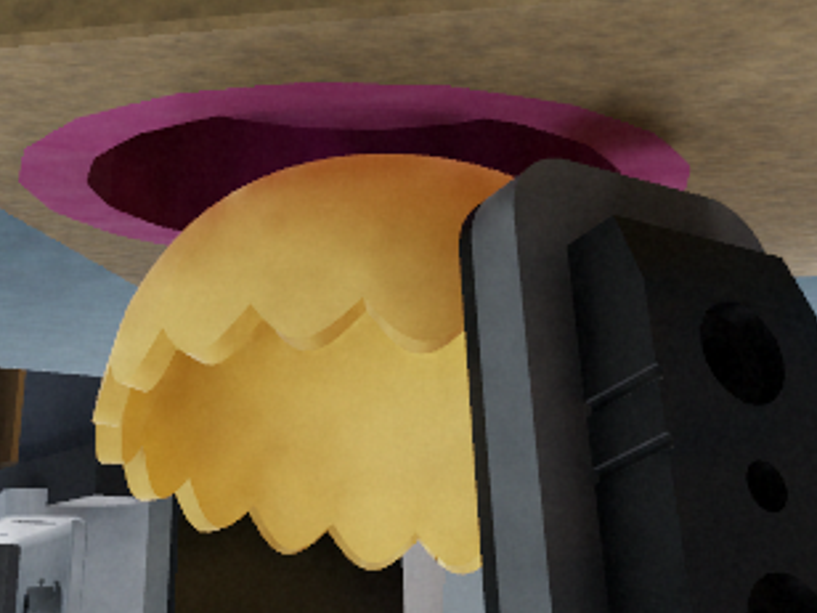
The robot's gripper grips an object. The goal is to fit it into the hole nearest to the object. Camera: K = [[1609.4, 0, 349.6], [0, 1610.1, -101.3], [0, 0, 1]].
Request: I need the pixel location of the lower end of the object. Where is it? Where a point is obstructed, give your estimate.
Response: (407, 231)

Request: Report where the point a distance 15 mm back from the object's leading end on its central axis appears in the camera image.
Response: (396, 402)

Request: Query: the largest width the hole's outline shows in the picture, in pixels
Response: 532

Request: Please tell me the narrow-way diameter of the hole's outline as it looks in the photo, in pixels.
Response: 142

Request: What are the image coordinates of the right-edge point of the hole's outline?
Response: (620, 190)

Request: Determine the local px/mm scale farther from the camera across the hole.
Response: 3.1

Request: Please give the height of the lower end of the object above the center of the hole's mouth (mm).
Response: 3.7

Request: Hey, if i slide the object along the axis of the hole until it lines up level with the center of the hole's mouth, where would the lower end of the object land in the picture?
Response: (407, 189)

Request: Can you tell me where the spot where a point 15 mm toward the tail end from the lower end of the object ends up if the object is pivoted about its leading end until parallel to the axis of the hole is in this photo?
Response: (408, 416)

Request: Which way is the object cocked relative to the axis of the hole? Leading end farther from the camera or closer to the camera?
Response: farther

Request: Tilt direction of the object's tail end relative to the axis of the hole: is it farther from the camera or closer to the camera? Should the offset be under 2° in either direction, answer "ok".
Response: closer

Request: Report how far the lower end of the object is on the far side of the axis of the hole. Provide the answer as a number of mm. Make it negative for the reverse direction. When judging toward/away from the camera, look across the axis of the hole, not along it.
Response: -0.2

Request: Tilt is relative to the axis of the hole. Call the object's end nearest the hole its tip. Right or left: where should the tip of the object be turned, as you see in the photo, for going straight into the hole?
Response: left

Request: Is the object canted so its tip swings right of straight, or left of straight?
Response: Right
